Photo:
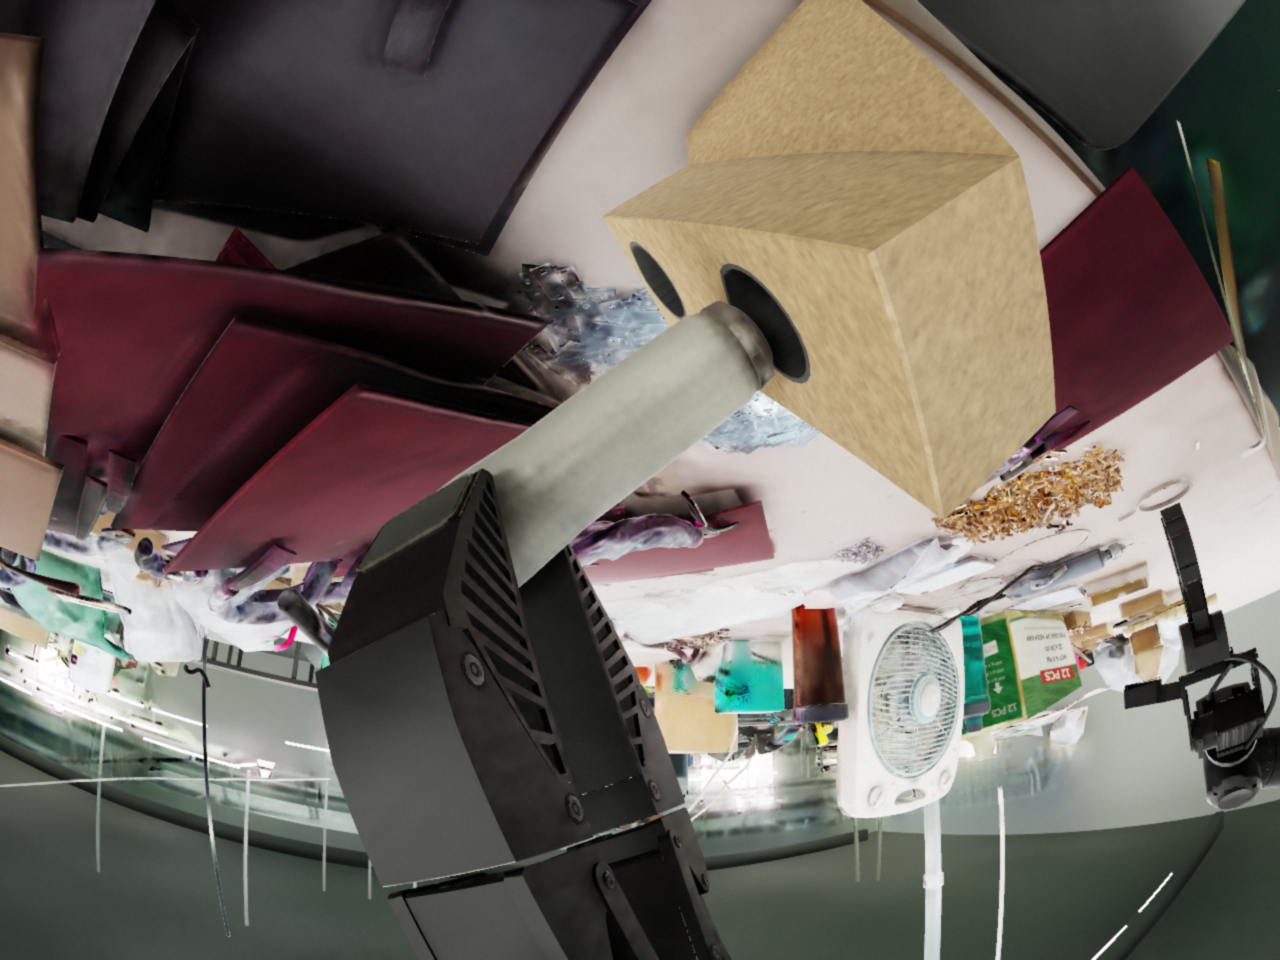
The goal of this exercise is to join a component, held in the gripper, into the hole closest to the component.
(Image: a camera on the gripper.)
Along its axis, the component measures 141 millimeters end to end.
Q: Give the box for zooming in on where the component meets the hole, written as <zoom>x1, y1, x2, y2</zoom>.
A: <zoom>350, 100, 850, 600</zoom>
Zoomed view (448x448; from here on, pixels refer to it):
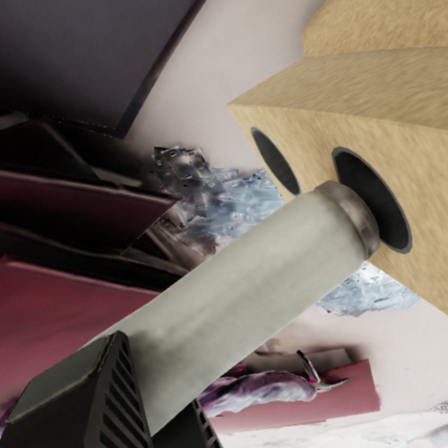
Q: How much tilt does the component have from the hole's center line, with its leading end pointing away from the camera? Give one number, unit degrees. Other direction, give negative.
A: -0.2
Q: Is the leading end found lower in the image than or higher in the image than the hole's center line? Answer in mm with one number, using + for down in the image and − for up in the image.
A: 0
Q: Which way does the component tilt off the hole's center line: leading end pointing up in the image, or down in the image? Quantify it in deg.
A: 0.9° up
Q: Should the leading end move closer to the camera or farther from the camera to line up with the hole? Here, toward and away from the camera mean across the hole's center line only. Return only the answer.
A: closer
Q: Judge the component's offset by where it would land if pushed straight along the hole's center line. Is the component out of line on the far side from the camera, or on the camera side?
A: On the far side from the camera, 9 mm.
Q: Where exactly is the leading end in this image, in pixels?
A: [359, 210]
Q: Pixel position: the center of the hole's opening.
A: [370, 201]
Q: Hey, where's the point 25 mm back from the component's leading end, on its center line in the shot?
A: [284, 264]
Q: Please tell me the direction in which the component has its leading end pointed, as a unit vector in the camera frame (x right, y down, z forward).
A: [0.80, -0.60, -0.01]
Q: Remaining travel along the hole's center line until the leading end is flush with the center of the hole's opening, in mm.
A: 1 mm
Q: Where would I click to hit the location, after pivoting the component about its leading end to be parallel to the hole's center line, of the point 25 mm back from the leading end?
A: [284, 263]
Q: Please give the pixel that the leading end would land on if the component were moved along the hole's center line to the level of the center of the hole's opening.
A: [362, 208]
